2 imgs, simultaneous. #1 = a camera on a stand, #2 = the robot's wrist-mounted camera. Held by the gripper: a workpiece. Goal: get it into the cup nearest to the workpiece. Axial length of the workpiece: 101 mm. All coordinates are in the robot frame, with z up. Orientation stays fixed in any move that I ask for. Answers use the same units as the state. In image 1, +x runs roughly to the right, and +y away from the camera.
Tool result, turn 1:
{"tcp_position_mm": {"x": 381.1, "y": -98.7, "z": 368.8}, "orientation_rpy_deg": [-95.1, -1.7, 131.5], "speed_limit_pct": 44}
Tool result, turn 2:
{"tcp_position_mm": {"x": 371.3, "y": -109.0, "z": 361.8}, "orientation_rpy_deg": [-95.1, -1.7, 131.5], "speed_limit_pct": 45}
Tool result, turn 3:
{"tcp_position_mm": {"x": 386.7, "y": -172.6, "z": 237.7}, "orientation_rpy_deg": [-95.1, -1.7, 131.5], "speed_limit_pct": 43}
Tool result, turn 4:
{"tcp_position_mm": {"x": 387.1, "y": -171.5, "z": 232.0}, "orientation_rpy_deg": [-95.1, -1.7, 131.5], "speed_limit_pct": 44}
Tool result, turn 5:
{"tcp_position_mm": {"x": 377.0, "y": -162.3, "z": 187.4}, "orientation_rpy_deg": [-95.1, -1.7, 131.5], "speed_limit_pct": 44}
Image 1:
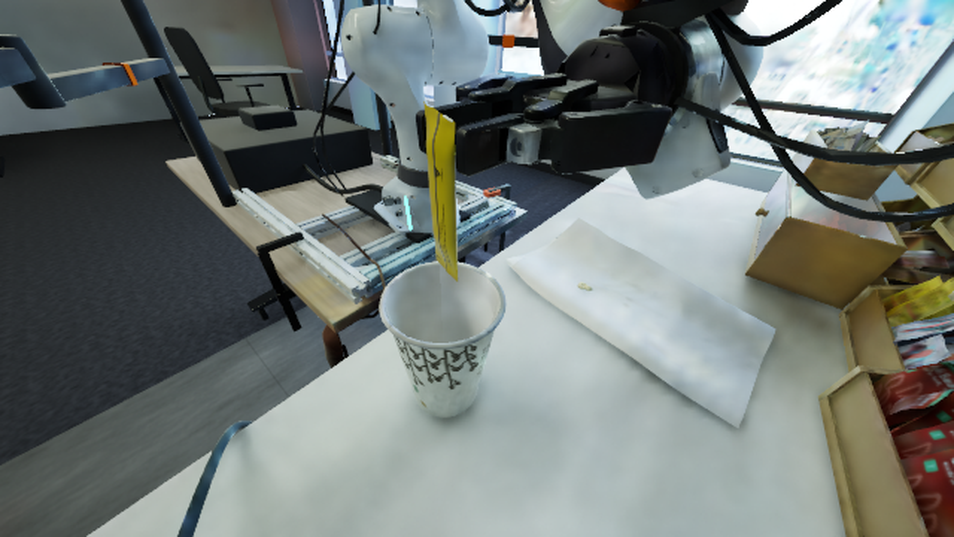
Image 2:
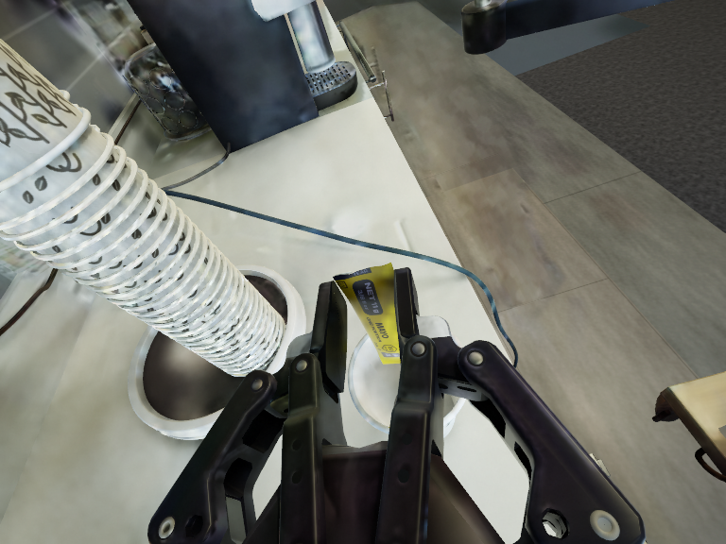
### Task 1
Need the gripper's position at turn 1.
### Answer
{"x": 381.1, "y": -98.7, "z": 368.8}
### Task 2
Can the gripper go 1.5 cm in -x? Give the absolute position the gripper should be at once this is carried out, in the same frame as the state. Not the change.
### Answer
{"x": 362.0, "y": -162.3, "z": 187.4}
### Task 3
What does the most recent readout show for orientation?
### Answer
[-95.1, -1.7, 131.5]
